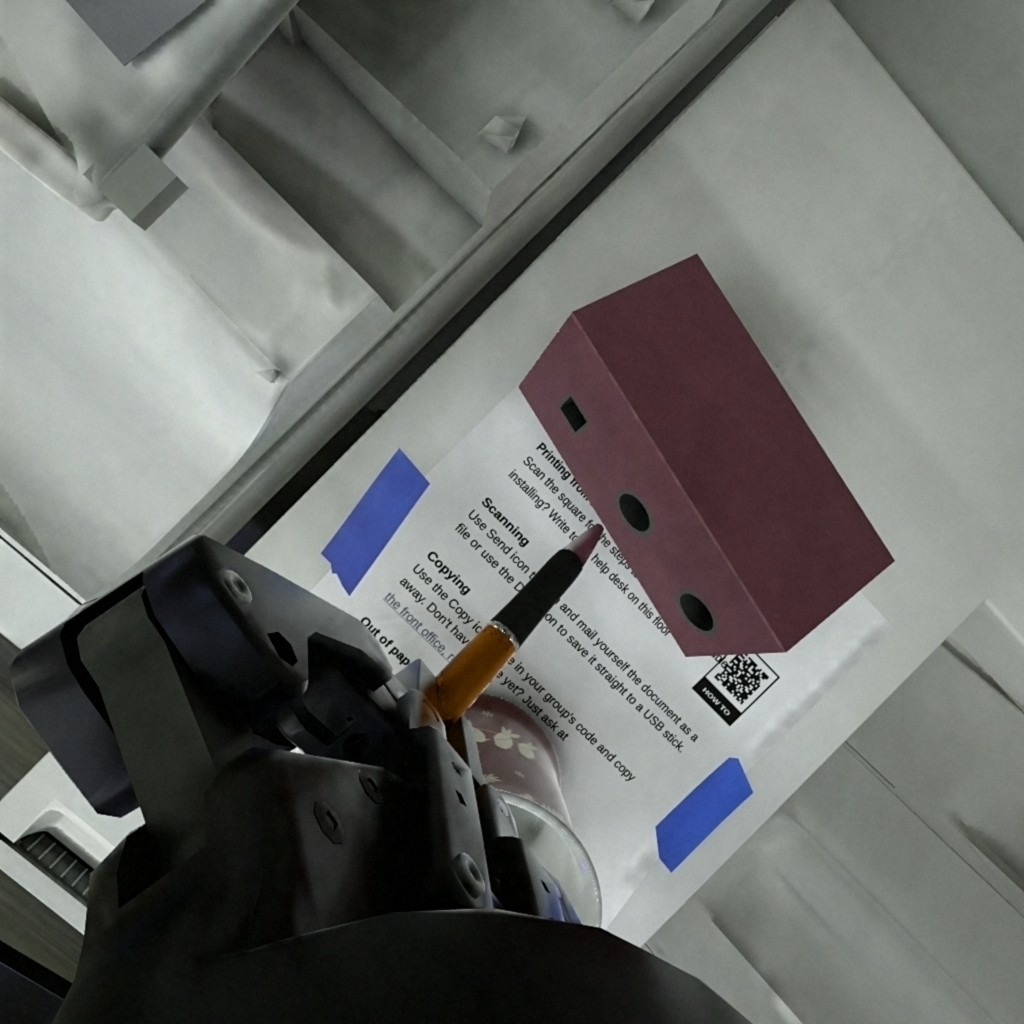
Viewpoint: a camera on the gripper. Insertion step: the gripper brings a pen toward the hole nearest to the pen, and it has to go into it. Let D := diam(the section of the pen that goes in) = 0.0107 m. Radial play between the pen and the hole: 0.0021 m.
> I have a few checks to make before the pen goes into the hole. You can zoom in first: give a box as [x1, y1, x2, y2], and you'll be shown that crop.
[470, 380, 710, 620]
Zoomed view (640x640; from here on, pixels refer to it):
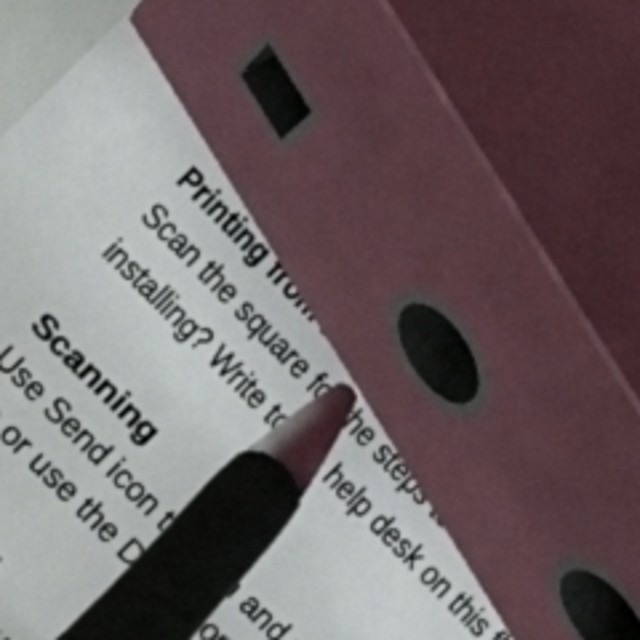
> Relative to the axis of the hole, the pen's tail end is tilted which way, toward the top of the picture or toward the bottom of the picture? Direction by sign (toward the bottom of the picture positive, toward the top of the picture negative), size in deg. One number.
+12
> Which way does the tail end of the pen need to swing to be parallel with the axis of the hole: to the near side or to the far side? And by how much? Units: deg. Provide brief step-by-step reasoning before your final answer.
If it were straight, the pen would be seen about 63° from end-on
It's seen about 51° from end-on
Its tail end leans 63 - 51 = 12° to the near side, so its leading end points to the far side
=> 12° to the far side
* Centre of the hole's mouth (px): [437, 353]
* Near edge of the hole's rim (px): [463, 337]
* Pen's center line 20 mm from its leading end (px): [259, 489]
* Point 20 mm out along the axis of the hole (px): [321, 428]
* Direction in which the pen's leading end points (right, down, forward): [0.60, -0.57, 0.57]
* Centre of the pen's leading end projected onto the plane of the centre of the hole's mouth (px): [430, 339]
